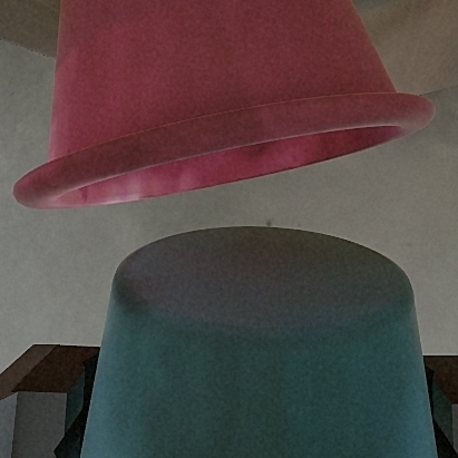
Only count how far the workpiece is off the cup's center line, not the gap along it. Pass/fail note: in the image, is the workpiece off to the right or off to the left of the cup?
Off to the right
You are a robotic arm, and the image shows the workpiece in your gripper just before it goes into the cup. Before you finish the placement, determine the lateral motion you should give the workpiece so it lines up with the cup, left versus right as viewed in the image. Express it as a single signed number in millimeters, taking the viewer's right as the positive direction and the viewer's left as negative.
-1.3 mm
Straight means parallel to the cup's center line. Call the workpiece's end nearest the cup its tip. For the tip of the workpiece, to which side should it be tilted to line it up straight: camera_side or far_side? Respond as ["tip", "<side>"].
["tip", "far_side"]
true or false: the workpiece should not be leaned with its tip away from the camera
false
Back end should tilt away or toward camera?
toward
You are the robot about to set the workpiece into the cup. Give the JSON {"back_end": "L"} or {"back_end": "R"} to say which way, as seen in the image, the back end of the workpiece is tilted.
{"back_end": "L"}
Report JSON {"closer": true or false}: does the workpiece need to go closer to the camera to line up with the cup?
{"closer": true}
